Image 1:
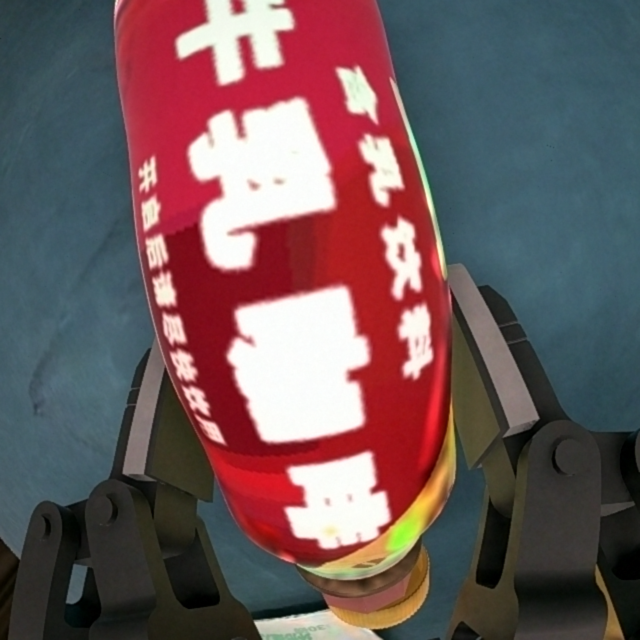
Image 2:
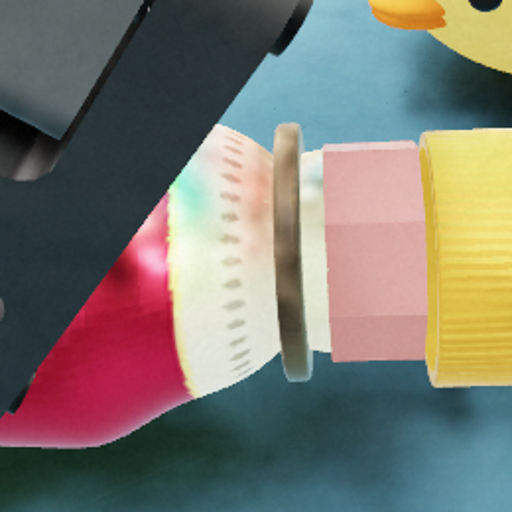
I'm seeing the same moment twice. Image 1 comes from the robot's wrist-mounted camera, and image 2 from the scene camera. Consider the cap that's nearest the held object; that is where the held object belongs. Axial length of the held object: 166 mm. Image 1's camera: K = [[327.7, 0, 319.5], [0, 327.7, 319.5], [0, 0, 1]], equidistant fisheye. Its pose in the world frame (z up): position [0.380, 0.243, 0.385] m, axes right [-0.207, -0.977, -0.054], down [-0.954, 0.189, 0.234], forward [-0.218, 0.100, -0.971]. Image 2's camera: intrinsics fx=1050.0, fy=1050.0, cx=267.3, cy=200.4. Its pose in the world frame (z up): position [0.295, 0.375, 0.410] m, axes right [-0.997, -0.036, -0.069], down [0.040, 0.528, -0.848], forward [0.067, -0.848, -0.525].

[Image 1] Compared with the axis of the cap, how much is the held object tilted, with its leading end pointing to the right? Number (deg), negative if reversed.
0
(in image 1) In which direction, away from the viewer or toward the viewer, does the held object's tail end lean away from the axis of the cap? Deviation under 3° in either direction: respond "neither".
neither
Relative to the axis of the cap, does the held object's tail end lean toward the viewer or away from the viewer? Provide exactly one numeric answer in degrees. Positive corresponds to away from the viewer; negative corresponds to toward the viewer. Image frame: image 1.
0
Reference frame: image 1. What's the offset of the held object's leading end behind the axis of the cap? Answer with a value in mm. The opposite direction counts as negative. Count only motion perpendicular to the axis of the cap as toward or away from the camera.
-3.5
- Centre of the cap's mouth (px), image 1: (371, 565)
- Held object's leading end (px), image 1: (364, 573)
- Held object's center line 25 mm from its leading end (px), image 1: (352, 526)
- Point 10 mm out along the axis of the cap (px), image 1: (368, 548)
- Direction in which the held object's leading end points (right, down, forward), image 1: [0.20, 0.96, 0.21]
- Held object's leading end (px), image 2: (419, 246)
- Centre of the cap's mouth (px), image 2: (426, 258)
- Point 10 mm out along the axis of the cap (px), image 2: (357, 260)
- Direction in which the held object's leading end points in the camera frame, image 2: [1.00, -0.04, -0.08]
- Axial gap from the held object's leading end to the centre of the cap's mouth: 1.3 mm
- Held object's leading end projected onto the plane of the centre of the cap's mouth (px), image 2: (428, 246)
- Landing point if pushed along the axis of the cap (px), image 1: (364, 575)
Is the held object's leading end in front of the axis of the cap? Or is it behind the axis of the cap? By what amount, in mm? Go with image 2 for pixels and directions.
In front, 4.3 mm
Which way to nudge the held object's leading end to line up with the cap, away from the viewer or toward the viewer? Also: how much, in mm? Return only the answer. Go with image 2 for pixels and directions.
Away, 4.3 mm
